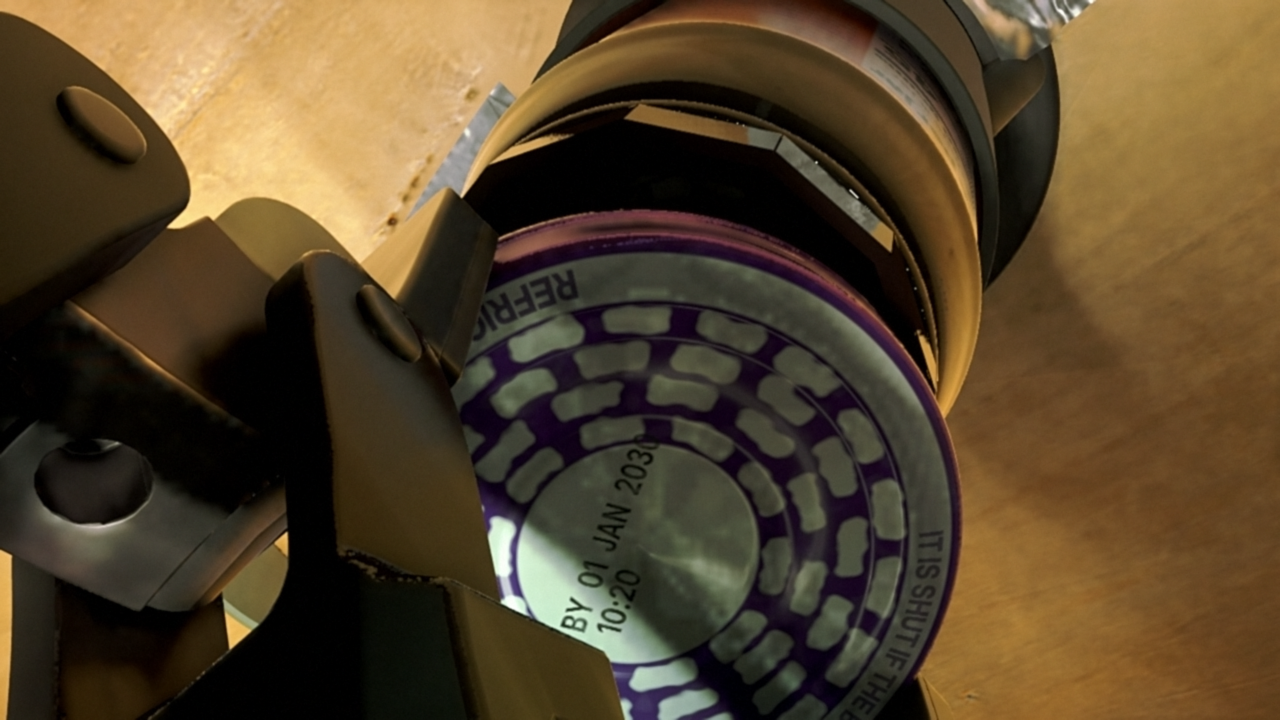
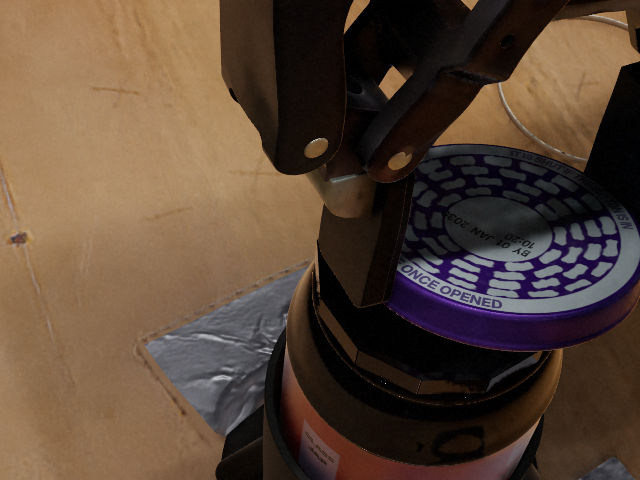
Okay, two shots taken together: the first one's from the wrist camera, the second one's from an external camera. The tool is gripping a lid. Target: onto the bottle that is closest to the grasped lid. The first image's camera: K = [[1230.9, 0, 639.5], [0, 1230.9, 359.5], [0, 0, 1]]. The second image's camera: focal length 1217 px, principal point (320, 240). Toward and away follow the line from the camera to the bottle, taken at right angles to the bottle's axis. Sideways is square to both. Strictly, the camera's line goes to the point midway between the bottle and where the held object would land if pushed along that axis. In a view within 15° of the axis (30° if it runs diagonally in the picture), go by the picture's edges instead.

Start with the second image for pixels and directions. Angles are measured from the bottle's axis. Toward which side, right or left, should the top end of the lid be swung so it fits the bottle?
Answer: right
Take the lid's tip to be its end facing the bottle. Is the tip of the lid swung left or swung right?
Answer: It's swung right.
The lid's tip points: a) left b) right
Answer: b
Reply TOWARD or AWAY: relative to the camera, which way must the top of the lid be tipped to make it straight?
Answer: TOWARD
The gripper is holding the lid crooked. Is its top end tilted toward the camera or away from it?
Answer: away
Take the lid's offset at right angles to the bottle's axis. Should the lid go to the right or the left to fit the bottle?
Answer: It should go to the left.
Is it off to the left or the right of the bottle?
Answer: right
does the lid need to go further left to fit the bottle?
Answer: yes
